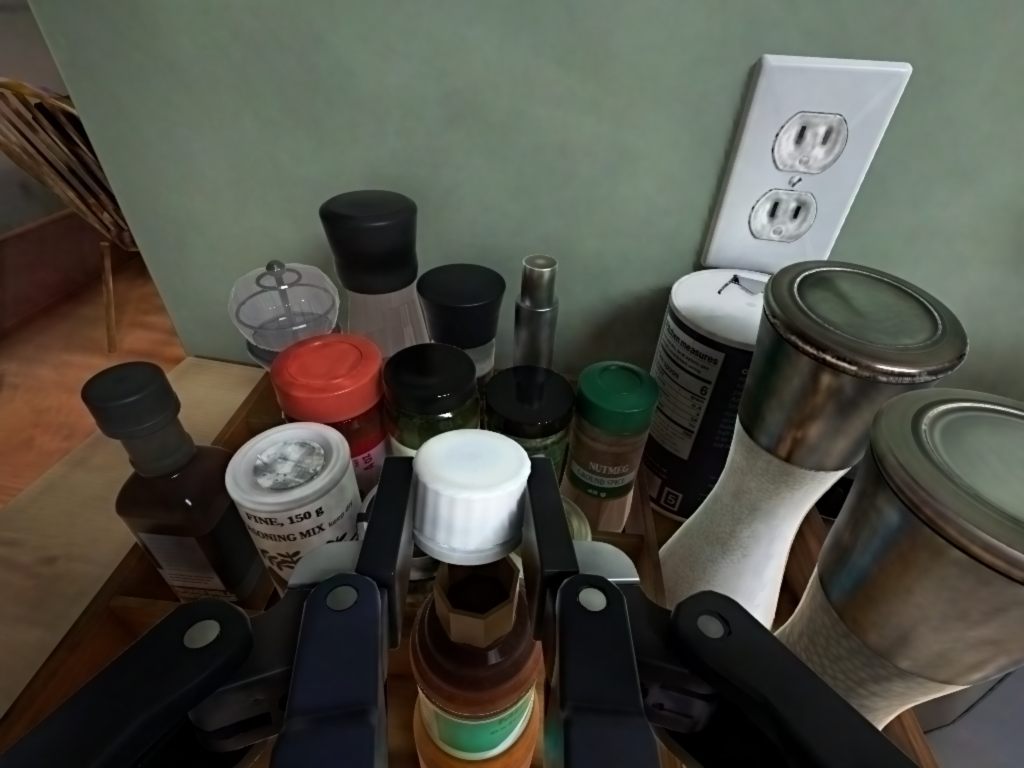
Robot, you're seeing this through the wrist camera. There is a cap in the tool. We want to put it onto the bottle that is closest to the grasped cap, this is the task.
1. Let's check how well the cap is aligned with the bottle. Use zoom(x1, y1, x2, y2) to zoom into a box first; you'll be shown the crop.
zoom(320, 410, 560, 650)
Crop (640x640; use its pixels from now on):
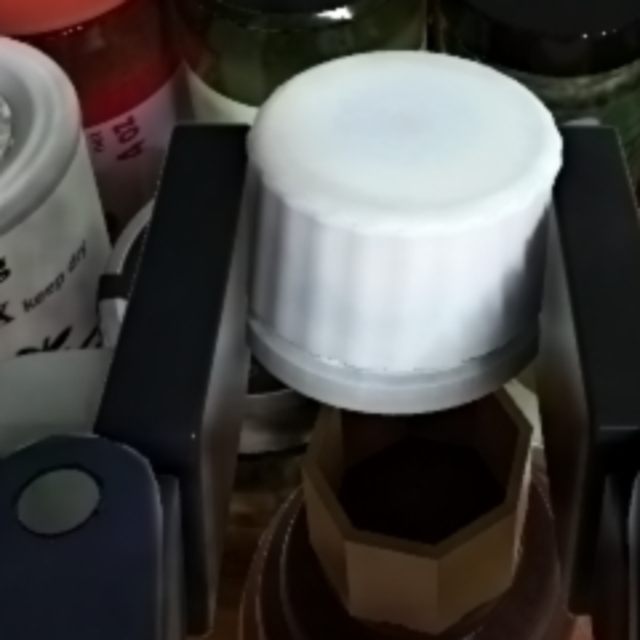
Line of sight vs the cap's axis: 49°
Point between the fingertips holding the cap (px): (398, 206)
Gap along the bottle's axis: 25.1 mm
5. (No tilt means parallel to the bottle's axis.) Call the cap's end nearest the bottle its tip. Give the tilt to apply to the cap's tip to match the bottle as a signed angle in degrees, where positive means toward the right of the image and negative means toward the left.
+4°
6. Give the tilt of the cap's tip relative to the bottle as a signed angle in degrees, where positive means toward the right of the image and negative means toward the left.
-4°
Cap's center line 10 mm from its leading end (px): (401, 210)
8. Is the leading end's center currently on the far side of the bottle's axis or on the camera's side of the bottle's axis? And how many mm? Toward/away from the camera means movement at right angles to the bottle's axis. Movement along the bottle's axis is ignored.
0.7 mm to the far side
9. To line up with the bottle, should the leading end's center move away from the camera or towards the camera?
Towards
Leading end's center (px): (397, 295)
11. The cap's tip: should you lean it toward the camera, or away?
away
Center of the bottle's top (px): (418, 444)
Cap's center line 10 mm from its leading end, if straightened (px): (394, 228)
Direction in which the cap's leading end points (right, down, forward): [-0.08, 0.90, 0.44]
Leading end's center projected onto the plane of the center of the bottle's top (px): (401, 439)
